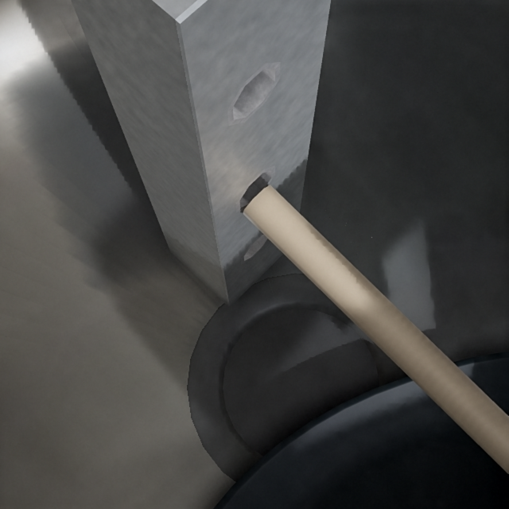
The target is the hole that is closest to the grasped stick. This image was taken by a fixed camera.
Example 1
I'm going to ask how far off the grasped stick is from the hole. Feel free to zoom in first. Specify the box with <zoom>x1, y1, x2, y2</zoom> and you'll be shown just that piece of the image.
<zoom>200, 120, 340, 260</zoom>
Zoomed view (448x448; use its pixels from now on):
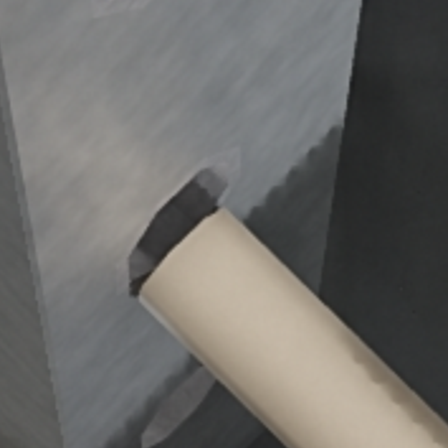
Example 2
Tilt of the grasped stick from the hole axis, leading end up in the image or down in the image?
Up
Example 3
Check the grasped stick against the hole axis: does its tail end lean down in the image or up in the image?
Down
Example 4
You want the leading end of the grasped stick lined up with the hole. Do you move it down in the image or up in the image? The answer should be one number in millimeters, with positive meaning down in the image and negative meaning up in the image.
-2
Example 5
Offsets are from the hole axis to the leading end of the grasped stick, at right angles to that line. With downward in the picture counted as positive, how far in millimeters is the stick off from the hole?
+2 mm
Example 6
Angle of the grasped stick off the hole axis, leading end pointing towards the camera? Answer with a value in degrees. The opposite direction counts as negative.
+8
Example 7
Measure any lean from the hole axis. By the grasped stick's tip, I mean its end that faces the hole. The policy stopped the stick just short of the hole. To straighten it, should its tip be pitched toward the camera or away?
Its tip should be pitched away from the camera.
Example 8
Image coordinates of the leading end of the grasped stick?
(180, 253)
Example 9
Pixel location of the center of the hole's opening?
(179, 220)
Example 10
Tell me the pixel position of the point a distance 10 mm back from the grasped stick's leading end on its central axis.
(263, 334)
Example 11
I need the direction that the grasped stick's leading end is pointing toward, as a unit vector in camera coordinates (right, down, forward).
[-0.71, -0.70, 0.08]
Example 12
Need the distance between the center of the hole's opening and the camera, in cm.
19.3 cm
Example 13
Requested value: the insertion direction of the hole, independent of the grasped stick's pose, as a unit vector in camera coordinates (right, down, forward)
[-0.72, -0.66, 0.22]
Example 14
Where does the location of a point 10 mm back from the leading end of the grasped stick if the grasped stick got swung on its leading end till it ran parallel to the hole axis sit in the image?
(265, 329)
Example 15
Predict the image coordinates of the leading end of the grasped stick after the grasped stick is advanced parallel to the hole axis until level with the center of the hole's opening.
(165, 240)
